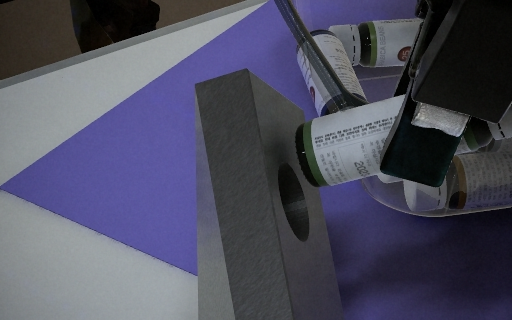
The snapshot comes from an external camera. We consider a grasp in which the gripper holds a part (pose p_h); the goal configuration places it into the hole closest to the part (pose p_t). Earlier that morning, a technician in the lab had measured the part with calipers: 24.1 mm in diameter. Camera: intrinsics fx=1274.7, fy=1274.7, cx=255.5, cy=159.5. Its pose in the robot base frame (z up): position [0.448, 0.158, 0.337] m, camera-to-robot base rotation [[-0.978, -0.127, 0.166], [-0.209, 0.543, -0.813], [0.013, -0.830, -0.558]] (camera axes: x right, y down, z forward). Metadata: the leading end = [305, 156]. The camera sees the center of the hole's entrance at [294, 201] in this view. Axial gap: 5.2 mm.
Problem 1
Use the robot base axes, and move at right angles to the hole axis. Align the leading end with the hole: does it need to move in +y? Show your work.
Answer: Move down in the image ≈ 14.0 mm, along [-0.39, 0.49, -0.78]
Move away from the camera ≈ -10.2 mm, along [-0.13, -0.87, -0.48]
y: 14.0 × 0.49 + -10.2 × -0.87 = 15.7 mm
=> Yes
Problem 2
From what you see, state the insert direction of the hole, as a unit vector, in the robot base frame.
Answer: [0.91, 0.08, -0.40]
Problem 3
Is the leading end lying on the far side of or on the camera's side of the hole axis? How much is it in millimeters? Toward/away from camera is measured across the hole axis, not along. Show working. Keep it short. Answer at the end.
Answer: Leading end at [305, 156], hole at [294, 201]
Gap along the axis ≈ 5.2 mm
Pushed straight in, it lands at [291, 160]
Its miss has a component of 8.3 px away from the camera
Scale that way ≈ 0.82 px/mm
Offset = 8.3 / 0.82 = 10.1 mm
=> 10.1 mm to the far side
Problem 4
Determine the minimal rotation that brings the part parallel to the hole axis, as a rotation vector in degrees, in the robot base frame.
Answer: [0, 1, 1]
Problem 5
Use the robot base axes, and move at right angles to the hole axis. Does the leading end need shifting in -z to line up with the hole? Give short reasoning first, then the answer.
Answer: Move down in the image ≈ 14.0 mm, along [-0.39, 0.49, -0.78]
Move away from the camera ≈ -10.2 mm, along [-0.13, -0.87, -0.48]
z: 14.0 × -0.78 + -10.2 × -0.48 = -6.0 mm
=> Yes
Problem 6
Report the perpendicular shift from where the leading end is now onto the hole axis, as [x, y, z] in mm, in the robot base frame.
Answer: [-4.1, 15.6, -6.1]
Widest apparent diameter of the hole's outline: 83 px
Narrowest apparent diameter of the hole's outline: 24 px
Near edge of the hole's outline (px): [282, 205]
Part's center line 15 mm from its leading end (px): [345, 146]
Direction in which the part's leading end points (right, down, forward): [-0.92, 0.24, 0.31]
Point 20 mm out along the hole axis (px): [349, 186]
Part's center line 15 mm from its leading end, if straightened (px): [345, 145]
